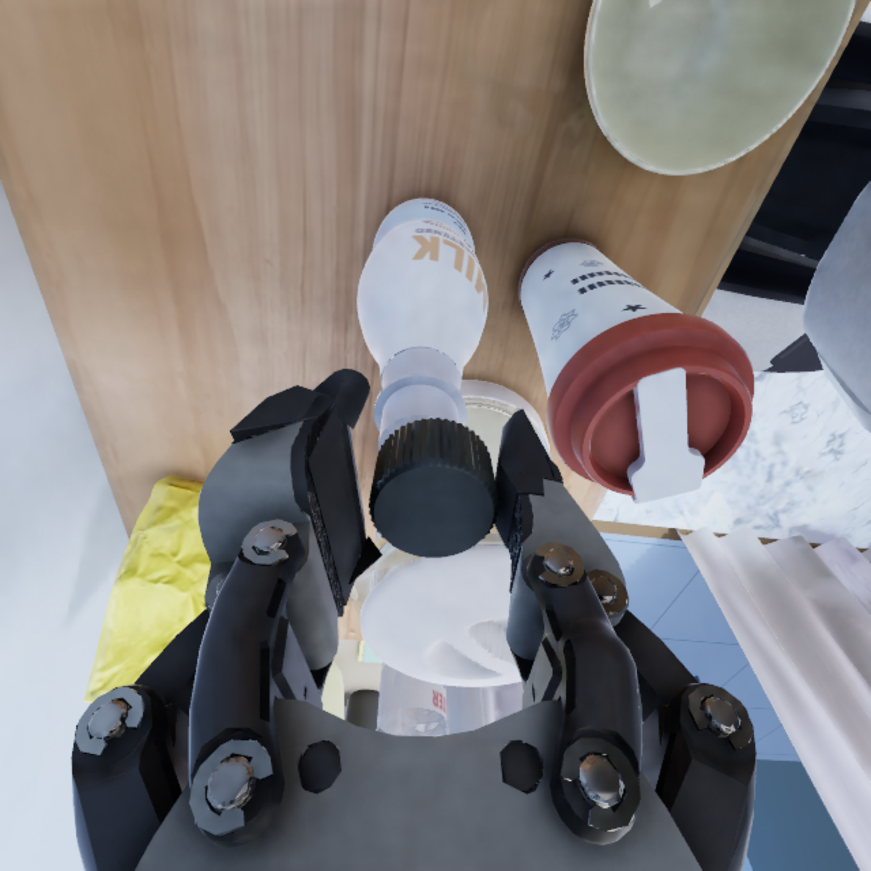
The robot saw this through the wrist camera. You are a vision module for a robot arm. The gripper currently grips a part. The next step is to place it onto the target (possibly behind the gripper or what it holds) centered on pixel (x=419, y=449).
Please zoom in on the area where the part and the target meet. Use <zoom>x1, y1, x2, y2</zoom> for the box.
<zoom>310, 300, 570, 560</zoom>
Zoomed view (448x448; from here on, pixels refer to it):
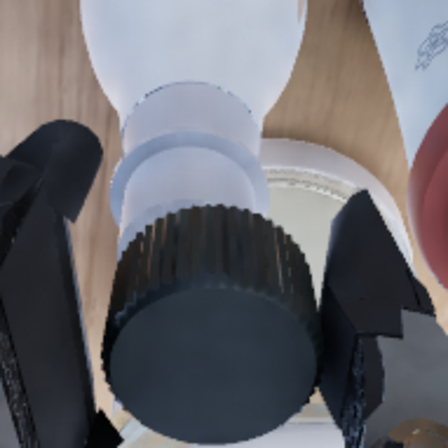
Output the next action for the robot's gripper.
Tilt the part's tail end 6° away from the camera, pivoting on its leading end. Move the part 4.2 mm left and 8.0 mm away from the camera. Then push it straight on.
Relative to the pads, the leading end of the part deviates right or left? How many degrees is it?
0°
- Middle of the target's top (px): [188, 257]
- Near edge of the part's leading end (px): [214, 203]
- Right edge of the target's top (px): [260, 258]
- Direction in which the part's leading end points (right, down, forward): [0.00, -0.53, 0.85]
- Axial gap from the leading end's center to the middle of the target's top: 17.8 mm
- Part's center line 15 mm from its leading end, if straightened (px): [214, 358]
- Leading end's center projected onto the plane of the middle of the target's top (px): [212, 222]
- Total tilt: 6°
